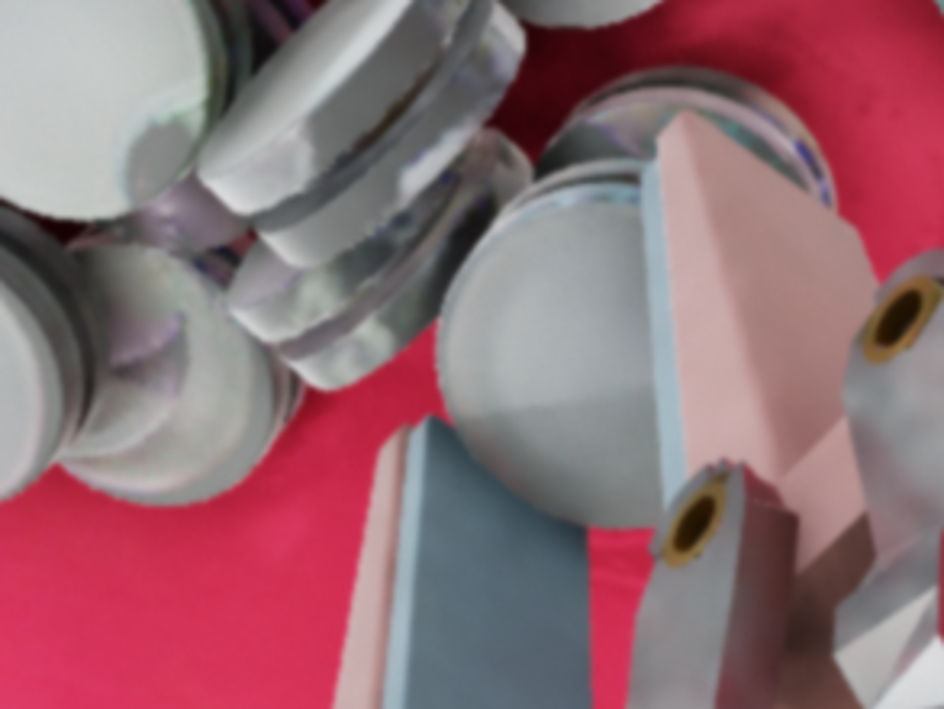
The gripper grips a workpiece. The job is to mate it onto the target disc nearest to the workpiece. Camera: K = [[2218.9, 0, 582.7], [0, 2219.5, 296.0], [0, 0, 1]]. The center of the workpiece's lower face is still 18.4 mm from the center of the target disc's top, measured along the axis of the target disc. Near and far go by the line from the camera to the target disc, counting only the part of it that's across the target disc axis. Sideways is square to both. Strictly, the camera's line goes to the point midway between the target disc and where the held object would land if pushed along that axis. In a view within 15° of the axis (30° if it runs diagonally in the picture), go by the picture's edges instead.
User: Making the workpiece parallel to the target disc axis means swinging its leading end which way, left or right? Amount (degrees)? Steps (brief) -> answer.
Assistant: Leading end at (632, 320)
10 mm back along its center line: (614, 358)
If it were straight, that would be at (611, 363)
The difference has a component of 1.3 px right
At about 10.74 px/mm, that's 1.3 / 10.74 = 0.1 mm
Its back end leans asin(0.1 / 10) = 1° that way, so its leading end points left
Final answer: 1 deg right
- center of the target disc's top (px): (665, 252)
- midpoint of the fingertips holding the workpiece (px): (613, 355)
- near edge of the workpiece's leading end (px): (703, 175)
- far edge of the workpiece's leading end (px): (565, 457)
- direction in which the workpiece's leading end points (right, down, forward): [0.18, -0.35, 0.92]
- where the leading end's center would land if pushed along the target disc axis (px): (666, 250)
